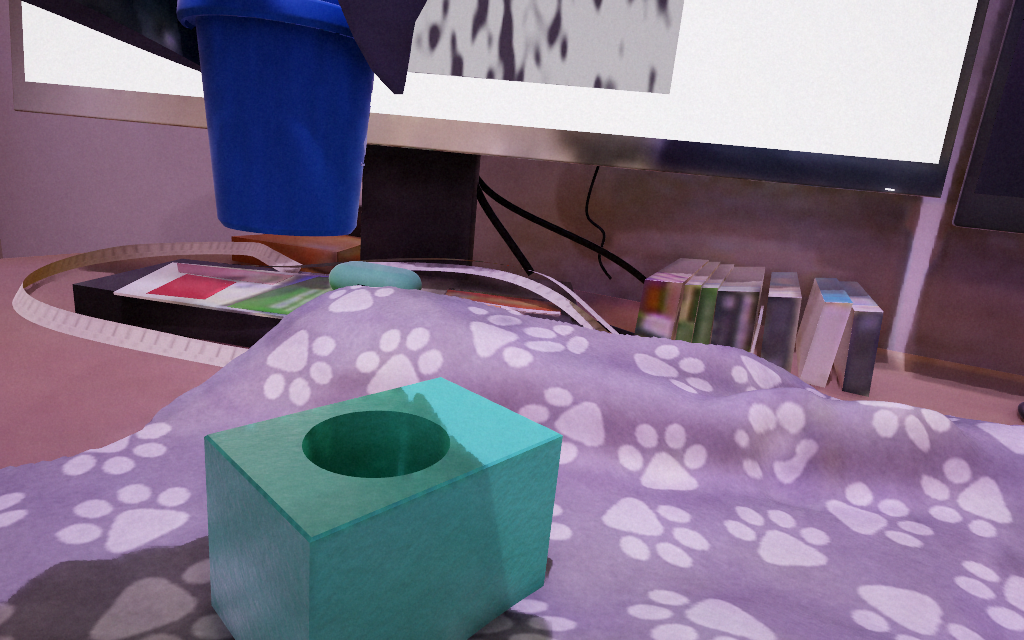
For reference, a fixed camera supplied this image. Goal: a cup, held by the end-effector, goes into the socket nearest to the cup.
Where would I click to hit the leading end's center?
(289, 228)
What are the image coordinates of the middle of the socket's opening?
(378, 440)
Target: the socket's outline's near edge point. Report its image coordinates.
(383, 477)
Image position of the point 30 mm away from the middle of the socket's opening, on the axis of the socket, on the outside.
(383, 319)
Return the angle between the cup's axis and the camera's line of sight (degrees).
84°
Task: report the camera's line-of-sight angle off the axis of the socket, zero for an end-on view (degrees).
63°
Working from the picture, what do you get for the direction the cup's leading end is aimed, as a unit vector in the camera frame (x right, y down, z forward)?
[-0.10, 0.97, 0.24]
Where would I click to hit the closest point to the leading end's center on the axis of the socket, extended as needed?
(386, 235)
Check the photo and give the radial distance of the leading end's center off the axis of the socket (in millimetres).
20 mm
